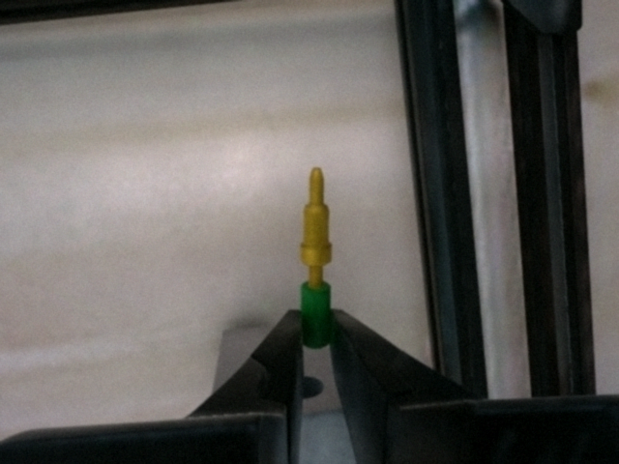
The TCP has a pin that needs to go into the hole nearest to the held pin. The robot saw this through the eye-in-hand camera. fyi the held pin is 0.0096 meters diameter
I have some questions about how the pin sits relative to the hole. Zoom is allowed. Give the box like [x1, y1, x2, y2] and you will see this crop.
[170, 180, 450, 460]
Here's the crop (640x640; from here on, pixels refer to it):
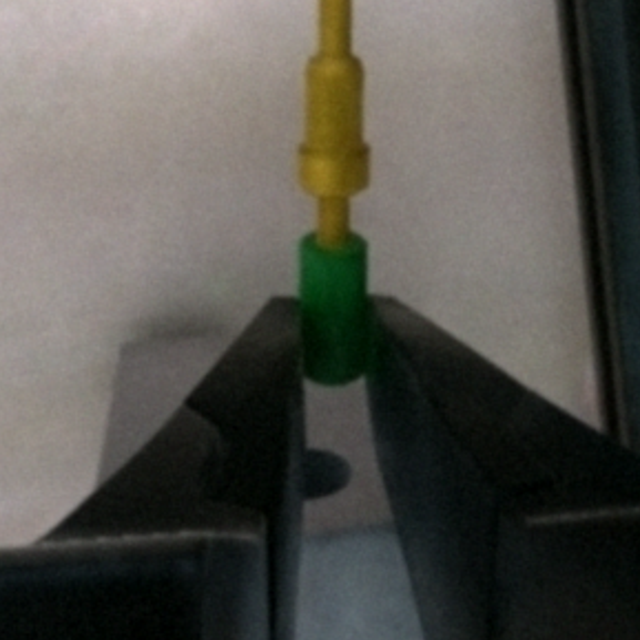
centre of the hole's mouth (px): [305, 472]
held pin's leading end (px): [332, 368]
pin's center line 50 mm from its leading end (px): [334, 21]
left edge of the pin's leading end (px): [298, 368]
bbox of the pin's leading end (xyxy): [298, 348, 365, 389]
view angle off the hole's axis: 60°
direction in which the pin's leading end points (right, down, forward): [0.00, 0.96, 0.29]
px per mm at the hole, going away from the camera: 3.7
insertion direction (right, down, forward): [0.01, 1.00, 0.09]
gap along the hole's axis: 1.76 cm
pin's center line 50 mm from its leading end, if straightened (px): [327, 16]
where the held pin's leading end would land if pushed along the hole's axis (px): [333, 485]

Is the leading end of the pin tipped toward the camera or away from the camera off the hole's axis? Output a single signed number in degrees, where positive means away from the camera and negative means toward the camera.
12

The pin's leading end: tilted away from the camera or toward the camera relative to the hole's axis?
away

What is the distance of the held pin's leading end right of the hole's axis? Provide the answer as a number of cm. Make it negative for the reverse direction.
0.40

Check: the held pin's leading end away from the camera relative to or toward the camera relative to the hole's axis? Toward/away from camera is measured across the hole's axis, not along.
toward

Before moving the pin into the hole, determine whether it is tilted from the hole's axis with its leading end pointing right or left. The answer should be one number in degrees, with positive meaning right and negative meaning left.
-1
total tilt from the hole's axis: 12°
